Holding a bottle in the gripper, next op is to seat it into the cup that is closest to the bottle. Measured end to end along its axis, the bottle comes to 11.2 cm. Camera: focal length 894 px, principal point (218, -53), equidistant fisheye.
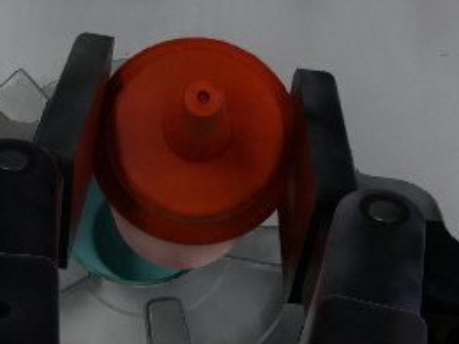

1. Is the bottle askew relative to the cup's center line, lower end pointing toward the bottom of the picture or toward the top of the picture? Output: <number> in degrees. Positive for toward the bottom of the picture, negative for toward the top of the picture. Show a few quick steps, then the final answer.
Lower end at (180, 201)
50 mm back along its center line: (187, 171)
If it were straight, that would be at (185, 154)
The difference has a component of 16.9 px toward the bottom of the picture
At about 4.77 px/mm, that's 16.9 / 4.77 = 3.5 mm
Its tail end leans asin(3.5 / 50) = 4° that way, so its lower end points toward the top of the picture
=> -4

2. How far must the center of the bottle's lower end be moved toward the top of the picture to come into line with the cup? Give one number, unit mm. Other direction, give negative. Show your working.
Lower end at (180, 201), cup at (139, 195)
Gap along the axis ≈ 7.9 mm
Pushed straight in, it lands at (180, 207)
Its miss has a component of 11.6 px toward the bottom of the picture
Scale that way ≈ 3.67 px/mm
Offset = 11.6 / 3.67 = 3.2 mm
=> 3.2
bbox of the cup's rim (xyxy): [52, 112, 227, 281]
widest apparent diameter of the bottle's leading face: 137 px
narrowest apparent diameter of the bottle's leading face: 133 px
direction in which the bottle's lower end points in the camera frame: [-0.07, 0.40, 0.92]
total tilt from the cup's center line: 4°
